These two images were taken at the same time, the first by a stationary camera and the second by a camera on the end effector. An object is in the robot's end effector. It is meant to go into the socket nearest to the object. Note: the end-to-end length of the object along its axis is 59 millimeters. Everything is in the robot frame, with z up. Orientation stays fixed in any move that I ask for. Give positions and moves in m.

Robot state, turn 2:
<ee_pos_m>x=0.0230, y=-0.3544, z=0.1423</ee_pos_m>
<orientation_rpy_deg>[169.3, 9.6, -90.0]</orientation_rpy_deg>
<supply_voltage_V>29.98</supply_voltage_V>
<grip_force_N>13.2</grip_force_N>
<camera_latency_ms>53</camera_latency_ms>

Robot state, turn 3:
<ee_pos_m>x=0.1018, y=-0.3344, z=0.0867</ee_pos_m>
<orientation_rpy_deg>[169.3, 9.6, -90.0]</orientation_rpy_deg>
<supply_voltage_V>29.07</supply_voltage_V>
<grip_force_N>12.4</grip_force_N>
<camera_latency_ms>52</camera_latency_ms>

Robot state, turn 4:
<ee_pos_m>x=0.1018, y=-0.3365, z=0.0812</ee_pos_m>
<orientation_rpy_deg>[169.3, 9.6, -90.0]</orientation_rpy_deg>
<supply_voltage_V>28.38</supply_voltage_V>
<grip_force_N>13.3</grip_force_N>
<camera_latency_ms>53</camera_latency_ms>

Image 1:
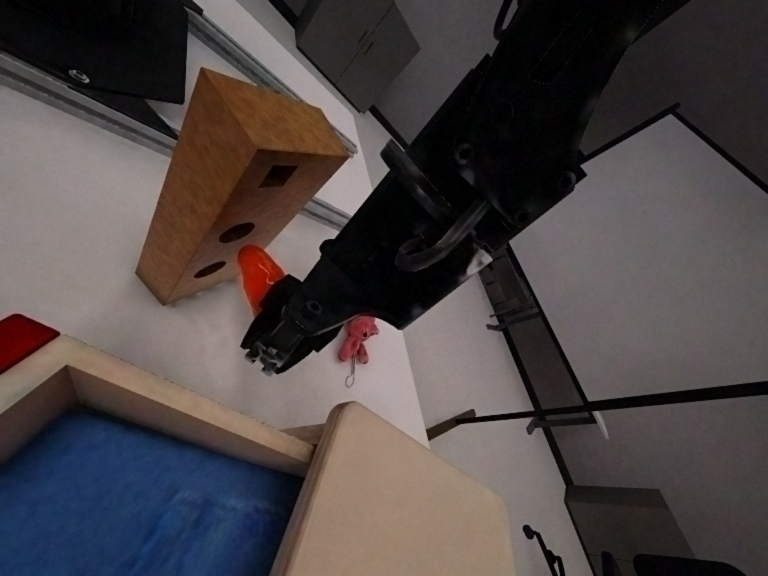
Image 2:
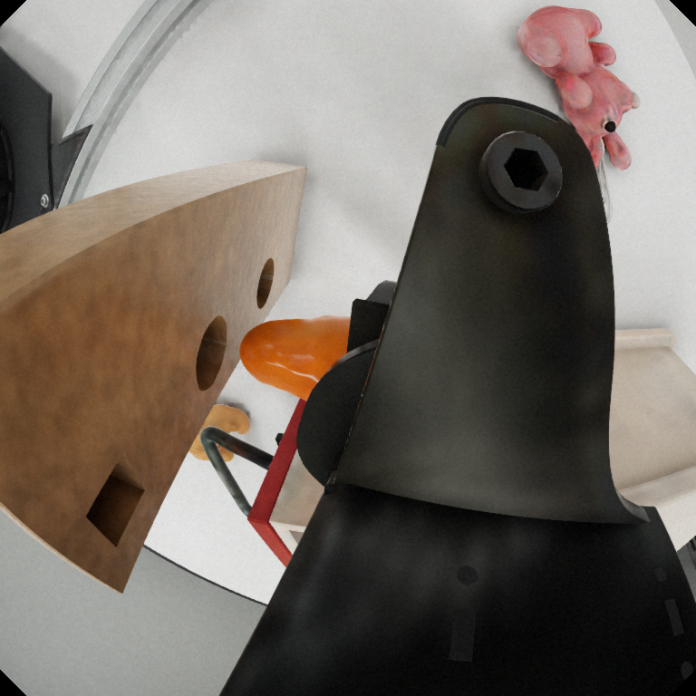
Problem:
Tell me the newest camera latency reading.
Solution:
53 ms

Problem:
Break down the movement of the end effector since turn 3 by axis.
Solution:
x=0.0000, y=-0.0021, z=-0.0055
